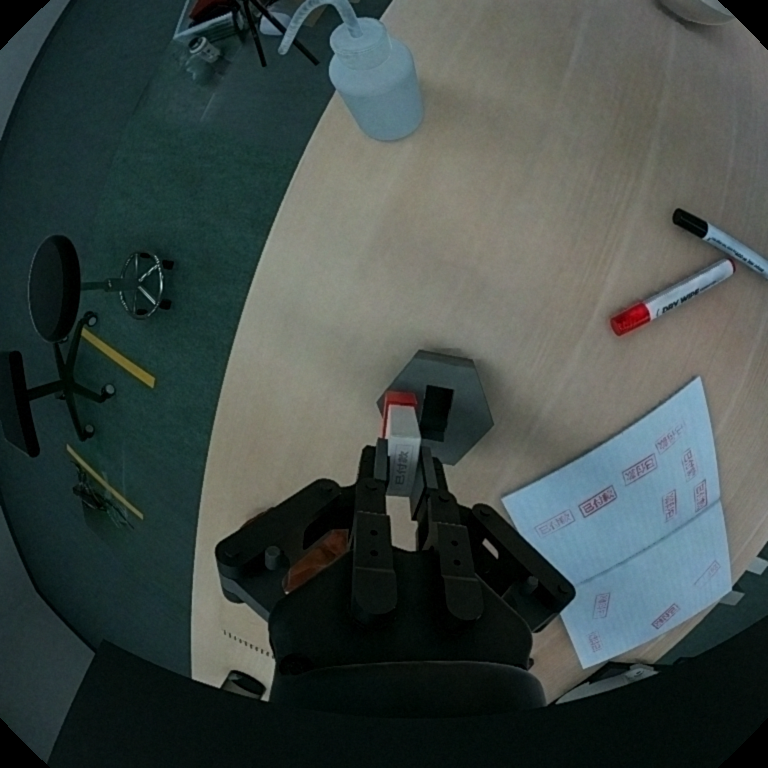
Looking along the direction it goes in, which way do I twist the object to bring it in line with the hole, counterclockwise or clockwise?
Twist it 2° clockwise.
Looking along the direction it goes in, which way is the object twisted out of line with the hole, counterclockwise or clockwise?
It's twisted 2° counterclockwise out of line.
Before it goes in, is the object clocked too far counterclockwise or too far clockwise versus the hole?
counterclockwise
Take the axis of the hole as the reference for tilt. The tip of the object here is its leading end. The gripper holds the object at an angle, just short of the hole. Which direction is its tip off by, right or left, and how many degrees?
Left, 11 degrees
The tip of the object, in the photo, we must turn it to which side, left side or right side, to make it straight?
right
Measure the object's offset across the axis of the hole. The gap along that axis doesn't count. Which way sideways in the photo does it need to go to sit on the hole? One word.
right
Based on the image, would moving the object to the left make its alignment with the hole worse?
Yes
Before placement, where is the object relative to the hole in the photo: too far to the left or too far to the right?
It's too far to the left.
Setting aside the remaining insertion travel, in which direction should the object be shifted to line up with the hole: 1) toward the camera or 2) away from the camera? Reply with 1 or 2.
1
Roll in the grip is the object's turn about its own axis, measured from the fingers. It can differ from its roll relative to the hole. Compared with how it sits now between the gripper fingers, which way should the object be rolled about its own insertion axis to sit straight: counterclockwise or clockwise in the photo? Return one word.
clockwise
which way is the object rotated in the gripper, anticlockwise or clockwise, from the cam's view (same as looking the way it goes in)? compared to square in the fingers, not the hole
anticlockwise
